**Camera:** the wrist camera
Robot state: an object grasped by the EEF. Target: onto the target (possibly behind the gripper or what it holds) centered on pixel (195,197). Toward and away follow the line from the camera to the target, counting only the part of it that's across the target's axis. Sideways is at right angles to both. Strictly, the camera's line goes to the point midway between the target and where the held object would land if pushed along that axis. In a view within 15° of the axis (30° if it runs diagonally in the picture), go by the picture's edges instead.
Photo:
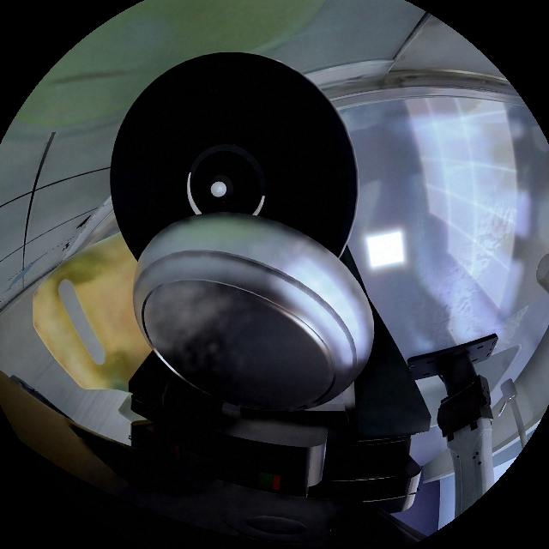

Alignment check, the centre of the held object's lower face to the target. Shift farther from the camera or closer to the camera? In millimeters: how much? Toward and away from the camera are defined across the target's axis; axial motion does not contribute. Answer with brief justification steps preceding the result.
Leading end at [240, 338], target at [195, 197]
Gap along the axis ≈ 3.7 mm
Pushed straight on, it lands at [245, 328]
Its miss has a component of 64.9 px farther from the camera
Scale that way ≈ 3.36 px/mm
Offset = 64.9 / 3.36 = 19.3 mm
Answer: 19.3 mm closer
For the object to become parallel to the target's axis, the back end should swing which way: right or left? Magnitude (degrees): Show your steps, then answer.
Leading end at [240, 338]
10 mm back along its center line: [227, 370]
If it were straight, that would be at [225, 369]
The difference has a component of 1.1 px right
At about 4.32 px/mm, that's 1.1 / 4.32 = 0.3 mm
Its back end leans asin(0.3 / 10) = 2° that way, so its leading end points left
Answer: 2° left
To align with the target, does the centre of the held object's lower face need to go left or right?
Left
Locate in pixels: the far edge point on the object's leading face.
[194, 368]
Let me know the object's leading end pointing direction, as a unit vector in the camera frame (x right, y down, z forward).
[0.20, -0.51, 0.84]
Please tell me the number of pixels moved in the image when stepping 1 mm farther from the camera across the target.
4.4
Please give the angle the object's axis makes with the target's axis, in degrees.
2
